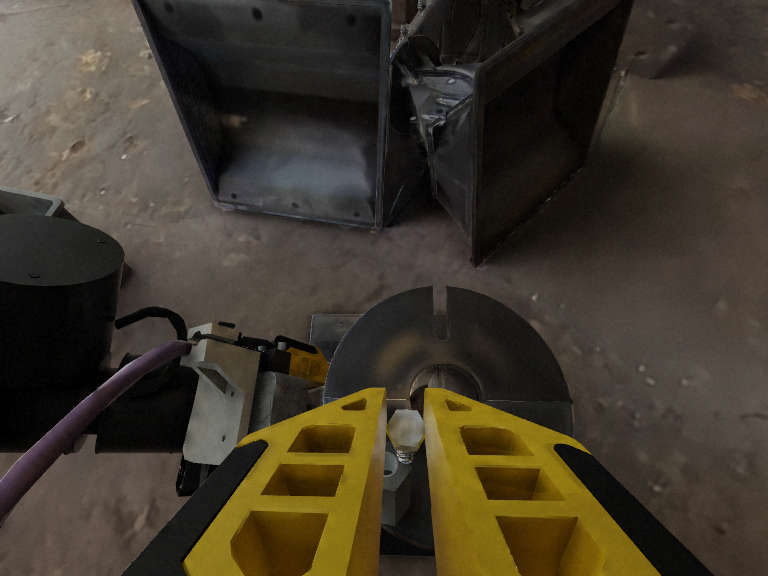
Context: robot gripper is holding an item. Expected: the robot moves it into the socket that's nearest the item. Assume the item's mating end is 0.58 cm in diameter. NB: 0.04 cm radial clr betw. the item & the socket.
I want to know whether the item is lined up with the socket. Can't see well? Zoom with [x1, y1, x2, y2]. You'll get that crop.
[380, 400, 480, 500]
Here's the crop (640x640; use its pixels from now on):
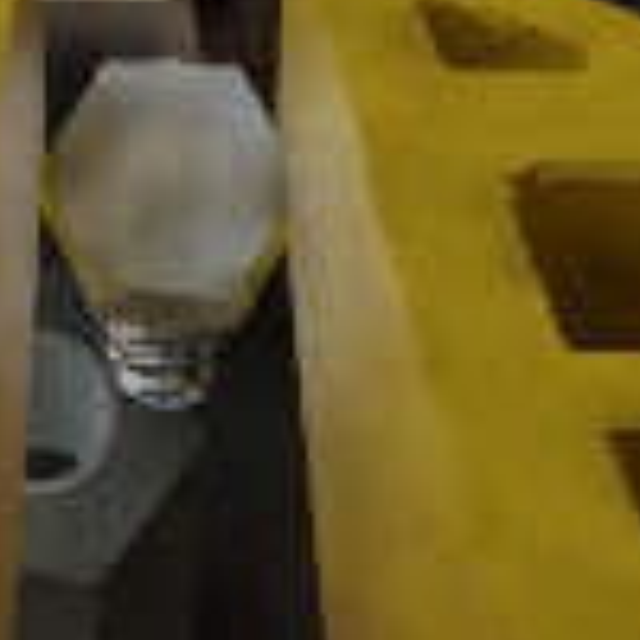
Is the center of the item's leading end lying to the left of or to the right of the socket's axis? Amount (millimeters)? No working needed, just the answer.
Right, 6.4 mm
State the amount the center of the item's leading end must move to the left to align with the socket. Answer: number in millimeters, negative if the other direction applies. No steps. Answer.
6.4
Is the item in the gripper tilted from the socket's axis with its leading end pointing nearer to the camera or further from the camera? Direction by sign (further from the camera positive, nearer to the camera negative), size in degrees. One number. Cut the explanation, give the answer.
5
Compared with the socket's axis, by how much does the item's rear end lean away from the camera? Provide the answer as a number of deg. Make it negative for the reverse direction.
-5
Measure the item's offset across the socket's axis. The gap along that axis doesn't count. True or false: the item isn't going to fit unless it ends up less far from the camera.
True
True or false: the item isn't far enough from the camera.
False
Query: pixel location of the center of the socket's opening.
(37, 409)
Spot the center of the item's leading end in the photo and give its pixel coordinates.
(165, 348)
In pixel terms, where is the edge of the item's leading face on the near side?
(166, 412)
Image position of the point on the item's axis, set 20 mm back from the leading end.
(169, 206)
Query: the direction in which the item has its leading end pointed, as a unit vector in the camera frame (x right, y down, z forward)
[0.04, 0.67, 0.74]
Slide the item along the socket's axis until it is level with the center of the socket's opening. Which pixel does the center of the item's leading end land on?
(164, 358)
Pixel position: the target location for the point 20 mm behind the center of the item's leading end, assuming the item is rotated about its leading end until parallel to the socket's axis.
(173, 163)
